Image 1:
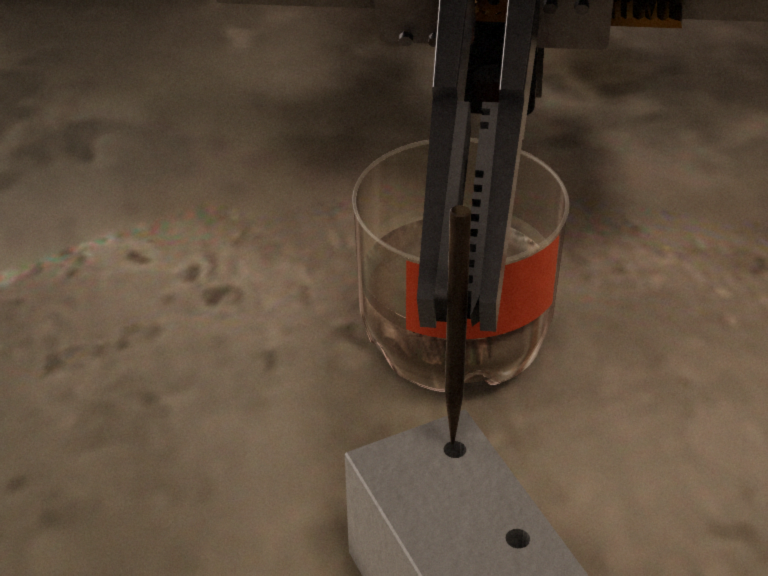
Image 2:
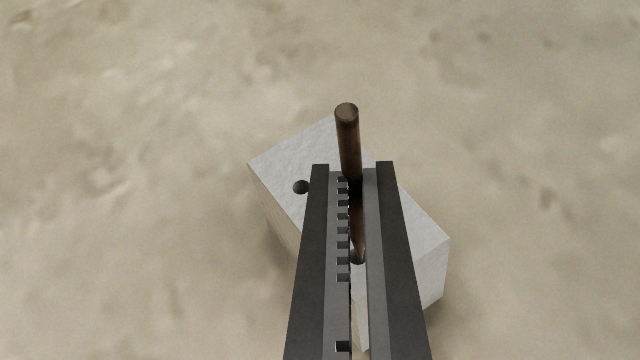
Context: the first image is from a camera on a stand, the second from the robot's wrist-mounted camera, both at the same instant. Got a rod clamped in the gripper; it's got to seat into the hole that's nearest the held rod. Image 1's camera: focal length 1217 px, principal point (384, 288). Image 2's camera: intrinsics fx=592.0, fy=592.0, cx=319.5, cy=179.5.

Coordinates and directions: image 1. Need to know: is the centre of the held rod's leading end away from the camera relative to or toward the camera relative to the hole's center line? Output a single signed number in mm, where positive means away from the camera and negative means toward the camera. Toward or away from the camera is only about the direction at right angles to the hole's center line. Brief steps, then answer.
Image 1: bottom at (452, 443), hole at (454, 449)
Image 2: bottom at (360, 260), hole at (357, 256)
Let g be the gap along the axis, d the offset away from image 1's camera, and s the offset to the right in image 1
s ≈ -0.6 mm
In image 1 it looks 1.4 mm out along the axis: 0.67 g + 0.74 d = 1.4
In image 2 it looks -1.3 mm out along the axis: 0.48 g - 0.88 d = -1.3
Solving: g = 0.3 mm, d = 1.6 mm
Answer: 1.6
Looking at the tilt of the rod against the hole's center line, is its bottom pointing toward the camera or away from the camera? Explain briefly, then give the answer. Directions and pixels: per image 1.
If it were straight, the rod would be seen about 43° from end-on
It's seen about 47° from end-on
Its top leans 47 - 43 = 4° away from the camera, so its bottom points toward the camera
Answer: toward
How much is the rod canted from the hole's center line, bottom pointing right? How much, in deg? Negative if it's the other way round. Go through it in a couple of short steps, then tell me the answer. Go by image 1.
Bottom at (452, 443)
50 mm back along its center line: (458, 270)
If it were straight, that would be at (459, 280)
The difference has a component of 1.2 px left
At about 4.76 px/mm, that's 1.2 / 4.76 = 0.3 mm
Its top leans asin(0.3 / 50) = 0° that way
Answer: 0
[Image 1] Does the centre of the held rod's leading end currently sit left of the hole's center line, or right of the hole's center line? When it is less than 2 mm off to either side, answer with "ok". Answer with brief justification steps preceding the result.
Bottom at (452, 443), hole at (454, 449)
Gap along the axis ≈ 0.3 mm
Pushed straight in, it lands at (452, 444)
Its miss has a component of 2.6 px left
Scale that way ≈ 4.26 px/mm
Offset = 2.6 / 4.26 = 0.6 mm
Answer: ok
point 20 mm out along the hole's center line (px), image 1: (457, 389)
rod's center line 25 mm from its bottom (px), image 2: (356, 217)
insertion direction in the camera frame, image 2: [0.11, 0.58, 0.81]
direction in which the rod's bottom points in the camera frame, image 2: [0.10, 0.52, 0.85]
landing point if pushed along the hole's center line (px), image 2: (360, 261)
